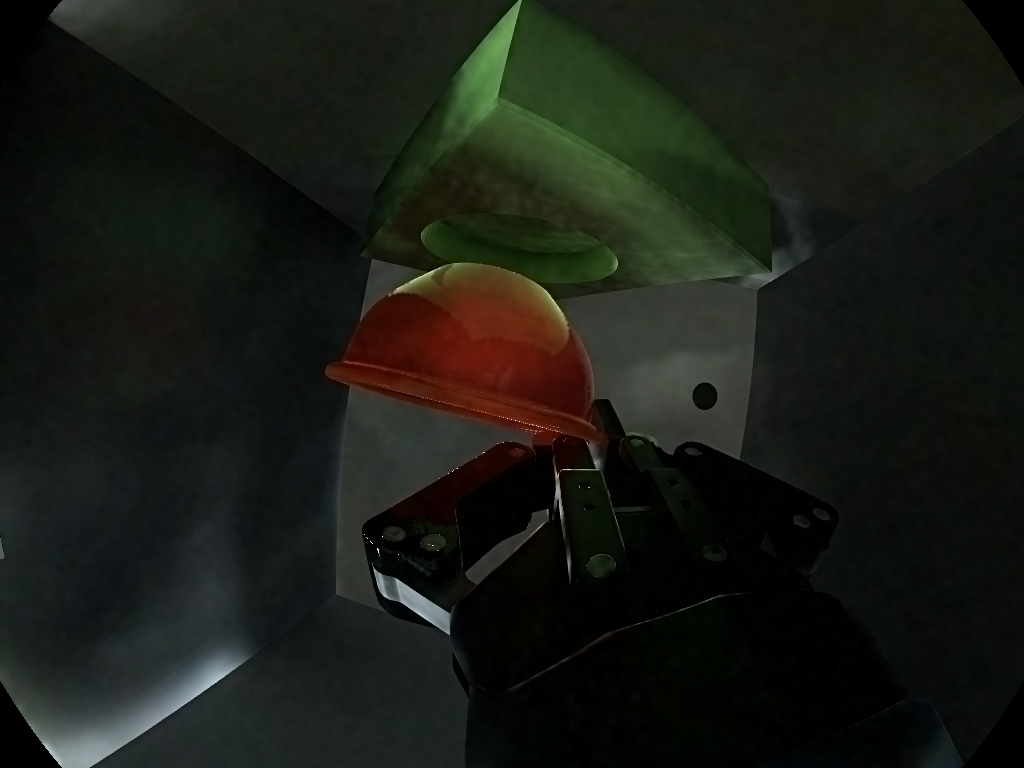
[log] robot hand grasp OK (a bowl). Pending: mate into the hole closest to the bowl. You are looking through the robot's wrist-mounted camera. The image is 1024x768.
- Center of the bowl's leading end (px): (493, 288)
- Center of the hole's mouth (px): (518, 254)
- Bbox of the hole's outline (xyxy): [421, 213, 617, 283]
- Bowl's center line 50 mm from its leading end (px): (462, 407)
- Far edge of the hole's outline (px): (512, 279)
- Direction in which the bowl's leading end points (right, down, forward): [0.23, -0.96, 0.13]
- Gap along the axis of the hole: 14.8 mm
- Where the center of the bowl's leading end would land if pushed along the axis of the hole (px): (498, 255)
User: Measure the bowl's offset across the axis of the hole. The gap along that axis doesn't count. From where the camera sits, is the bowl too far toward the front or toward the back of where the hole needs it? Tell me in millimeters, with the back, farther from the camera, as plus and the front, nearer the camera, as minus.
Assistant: +4.6 mm
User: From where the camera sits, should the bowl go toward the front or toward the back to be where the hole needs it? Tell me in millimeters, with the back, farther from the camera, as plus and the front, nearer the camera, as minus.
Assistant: -4.6 mm
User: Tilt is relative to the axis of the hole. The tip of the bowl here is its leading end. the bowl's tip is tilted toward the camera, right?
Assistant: no
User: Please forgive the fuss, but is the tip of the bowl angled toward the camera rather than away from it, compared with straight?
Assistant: No
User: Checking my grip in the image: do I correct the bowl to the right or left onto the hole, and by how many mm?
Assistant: Right, 8.0 mm
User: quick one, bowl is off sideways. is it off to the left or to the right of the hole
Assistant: to the left
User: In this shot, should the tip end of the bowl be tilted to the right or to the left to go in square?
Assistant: It should be tilted to the left.
